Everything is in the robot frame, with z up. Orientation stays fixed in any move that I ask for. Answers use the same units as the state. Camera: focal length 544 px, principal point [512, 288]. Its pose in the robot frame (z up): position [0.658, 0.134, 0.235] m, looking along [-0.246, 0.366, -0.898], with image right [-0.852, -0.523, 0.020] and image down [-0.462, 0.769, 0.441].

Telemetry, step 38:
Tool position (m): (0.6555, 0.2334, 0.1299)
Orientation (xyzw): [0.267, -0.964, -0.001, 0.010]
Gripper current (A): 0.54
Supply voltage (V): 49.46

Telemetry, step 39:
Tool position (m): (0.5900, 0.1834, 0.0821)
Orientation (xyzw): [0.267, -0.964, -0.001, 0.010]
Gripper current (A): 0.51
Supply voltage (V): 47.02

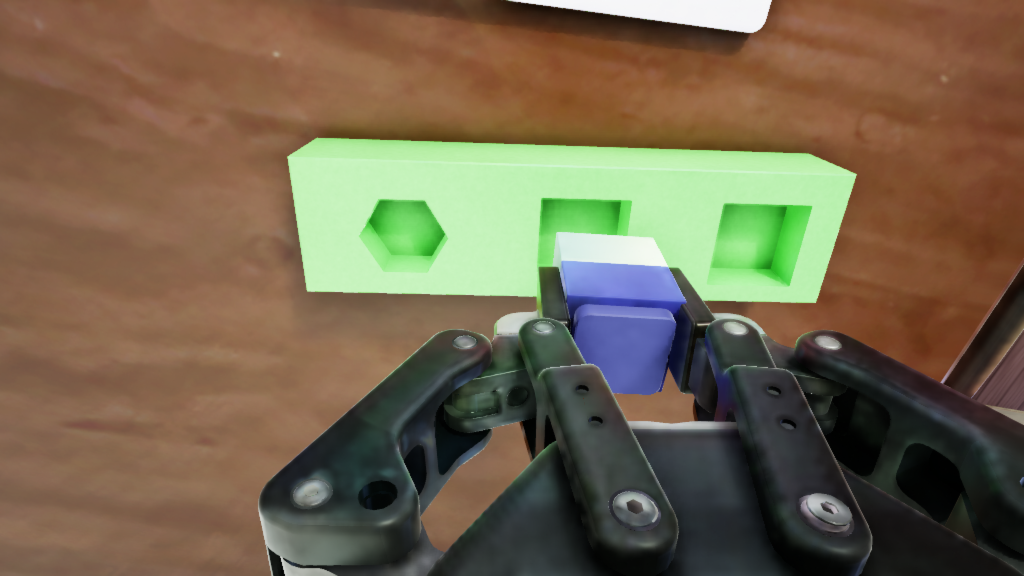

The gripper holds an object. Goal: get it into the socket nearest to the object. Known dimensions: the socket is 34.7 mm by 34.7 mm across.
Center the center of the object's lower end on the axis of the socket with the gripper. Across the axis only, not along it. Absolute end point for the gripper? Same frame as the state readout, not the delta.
(0.5906, 0.1838, 0.0821)
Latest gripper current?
0.51 A
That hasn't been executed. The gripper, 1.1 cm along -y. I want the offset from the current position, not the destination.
(0.0000, -0.0110, 0.0000)
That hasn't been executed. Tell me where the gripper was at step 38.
(0.6555, 0.2334, 0.1299)
